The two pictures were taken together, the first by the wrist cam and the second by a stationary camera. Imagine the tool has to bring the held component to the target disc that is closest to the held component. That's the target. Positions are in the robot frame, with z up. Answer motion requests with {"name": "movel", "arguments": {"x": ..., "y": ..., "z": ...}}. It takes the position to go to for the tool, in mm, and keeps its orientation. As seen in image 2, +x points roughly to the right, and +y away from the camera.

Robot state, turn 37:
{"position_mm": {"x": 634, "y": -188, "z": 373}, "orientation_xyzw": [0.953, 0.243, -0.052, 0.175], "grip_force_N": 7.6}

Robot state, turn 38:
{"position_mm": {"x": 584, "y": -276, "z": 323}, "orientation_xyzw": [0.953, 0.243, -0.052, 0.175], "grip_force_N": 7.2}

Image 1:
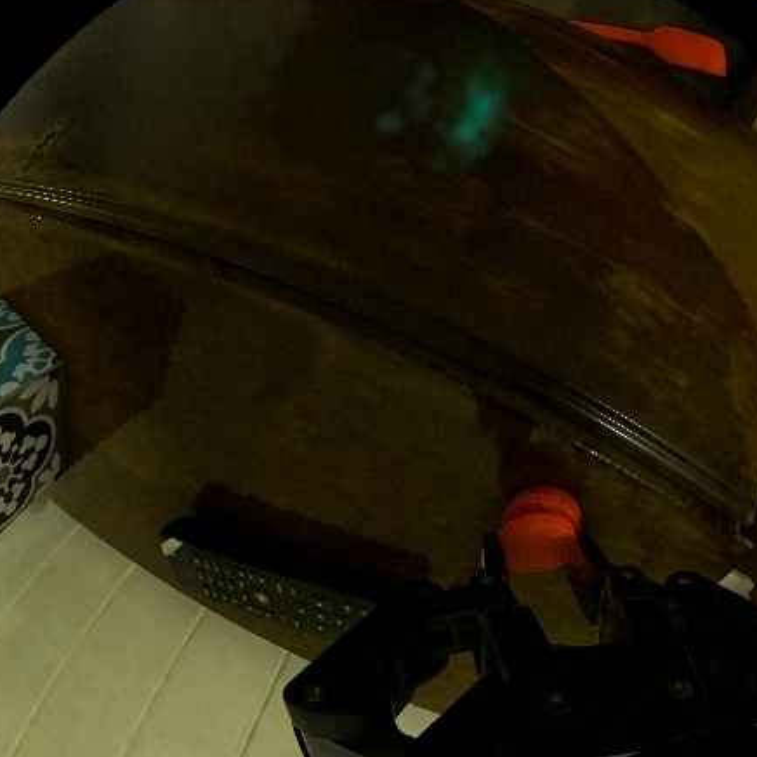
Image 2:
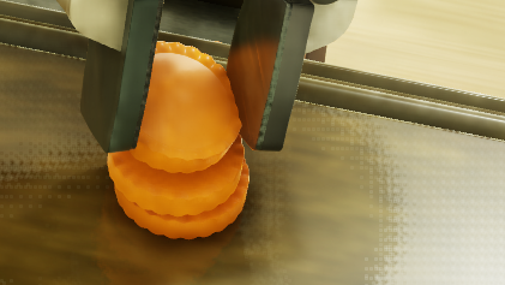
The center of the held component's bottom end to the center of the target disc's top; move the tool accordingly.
{"name": "movel", "arguments": {"x": 587, "y": -279, "z": 316}}
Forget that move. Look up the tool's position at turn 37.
{"x": 634, "y": -188, "z": 373}
